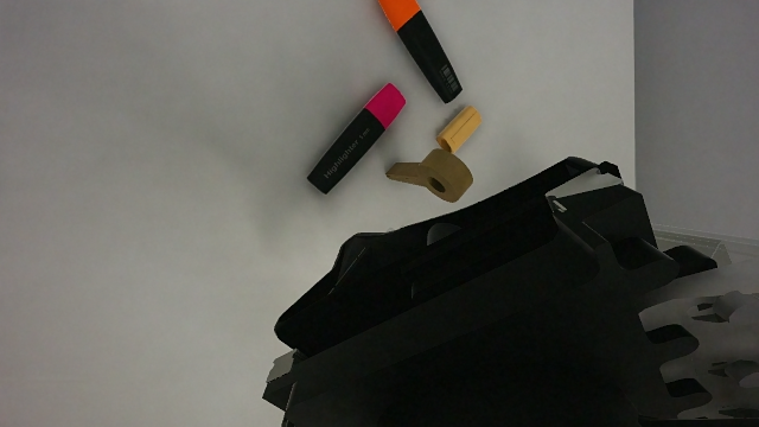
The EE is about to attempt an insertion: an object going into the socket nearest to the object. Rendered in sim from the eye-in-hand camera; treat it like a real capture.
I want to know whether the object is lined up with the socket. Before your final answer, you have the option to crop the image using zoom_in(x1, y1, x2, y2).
zoom_in(370, 150, 490, 270)
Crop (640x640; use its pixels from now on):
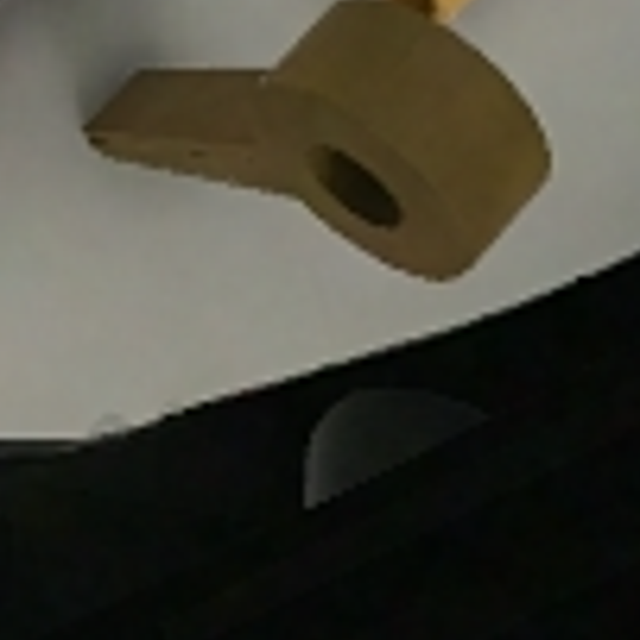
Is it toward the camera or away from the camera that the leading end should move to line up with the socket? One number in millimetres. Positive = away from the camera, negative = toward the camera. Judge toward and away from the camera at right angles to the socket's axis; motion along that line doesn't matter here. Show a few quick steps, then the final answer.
Leading end at [186, 403], socket at [353, 187]
Gap along the axis ≈ 34.5 mm
Pushed straight in, it lands at [371, 196]
Its miss has a component of 4.8 px toward the camera
Scale that way ≈ 3.03 px/mm
Offset = 4.8 / 3.03 = 1.6 mm
=> 1.6
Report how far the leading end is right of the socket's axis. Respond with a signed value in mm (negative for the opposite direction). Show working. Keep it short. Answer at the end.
Leading end at [186, 403], socket at [353, 187]
Gap along the axis ≈ 34.5 mm
Pushed straight in, it lands at [371, 196]
Its miss has a component of 20.0 px right
Scale that way ≈ 8.2 px/mm
Offset = 20.0 / 8.2 = 2.4 mm
=> 2.4
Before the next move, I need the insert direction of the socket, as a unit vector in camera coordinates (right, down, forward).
[0.67, -0.73, 0.15]
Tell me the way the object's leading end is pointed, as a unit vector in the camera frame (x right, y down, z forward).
[0.68, -0.69, 0.26]
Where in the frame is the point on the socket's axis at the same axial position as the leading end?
[169, 391]
